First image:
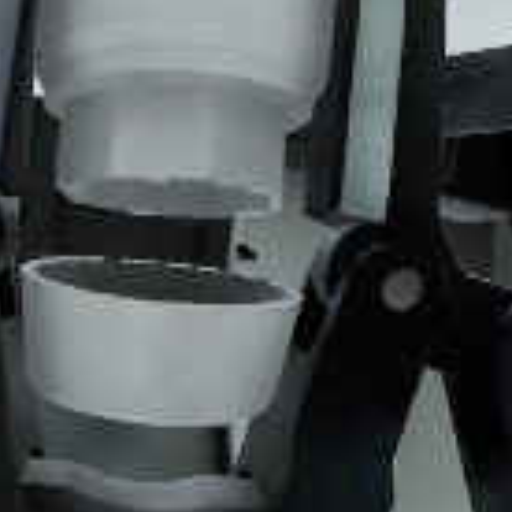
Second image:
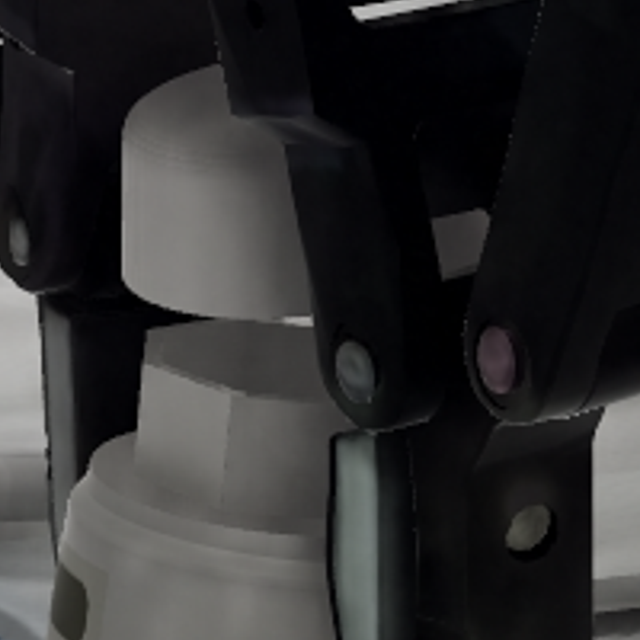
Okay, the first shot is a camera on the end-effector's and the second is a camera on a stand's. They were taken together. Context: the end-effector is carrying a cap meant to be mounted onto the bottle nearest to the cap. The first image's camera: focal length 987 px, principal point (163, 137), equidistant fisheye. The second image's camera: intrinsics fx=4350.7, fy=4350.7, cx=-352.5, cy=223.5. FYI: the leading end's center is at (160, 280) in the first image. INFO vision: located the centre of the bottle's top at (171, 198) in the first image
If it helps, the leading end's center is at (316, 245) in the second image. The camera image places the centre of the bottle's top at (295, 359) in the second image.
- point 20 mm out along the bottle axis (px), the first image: (160, 366)
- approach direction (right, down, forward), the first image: [0.06, -0.97, 0.23]
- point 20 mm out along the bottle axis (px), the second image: (316, 136)
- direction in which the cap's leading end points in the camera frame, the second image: [0.16, 0.93, 0.33]
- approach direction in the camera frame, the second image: [-0.05, 0.97, 0.25]
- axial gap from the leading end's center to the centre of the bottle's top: 10.0 mm
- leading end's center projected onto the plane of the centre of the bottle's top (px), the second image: (305, 355)
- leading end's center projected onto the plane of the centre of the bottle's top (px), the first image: (166, 196)
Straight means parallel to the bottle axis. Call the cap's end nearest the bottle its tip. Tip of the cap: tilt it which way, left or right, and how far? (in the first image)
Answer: 2° to the left
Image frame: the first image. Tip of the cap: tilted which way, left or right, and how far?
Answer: 2° to the right
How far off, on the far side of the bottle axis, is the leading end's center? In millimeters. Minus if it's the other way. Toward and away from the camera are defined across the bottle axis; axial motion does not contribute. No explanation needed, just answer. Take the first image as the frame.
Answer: -1.6
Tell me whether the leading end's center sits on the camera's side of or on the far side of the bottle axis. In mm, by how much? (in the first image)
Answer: camera's side, 1.6 mm
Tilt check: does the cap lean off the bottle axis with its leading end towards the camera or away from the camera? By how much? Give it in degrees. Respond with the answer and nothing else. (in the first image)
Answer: towards, 13°
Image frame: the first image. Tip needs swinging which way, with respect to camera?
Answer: Away from the camera.
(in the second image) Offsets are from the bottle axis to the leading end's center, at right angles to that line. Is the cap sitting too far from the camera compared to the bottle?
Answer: Yes
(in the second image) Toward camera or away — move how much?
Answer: 1.5 mm toward the camera.
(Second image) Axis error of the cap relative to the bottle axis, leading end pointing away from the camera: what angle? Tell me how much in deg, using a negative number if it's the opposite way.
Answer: 7
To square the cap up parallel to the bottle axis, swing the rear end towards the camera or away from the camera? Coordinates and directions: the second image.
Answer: away
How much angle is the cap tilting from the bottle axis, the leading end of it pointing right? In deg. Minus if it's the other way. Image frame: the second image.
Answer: 12
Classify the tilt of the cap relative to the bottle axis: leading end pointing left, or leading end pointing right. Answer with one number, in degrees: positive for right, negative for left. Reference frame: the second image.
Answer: 12
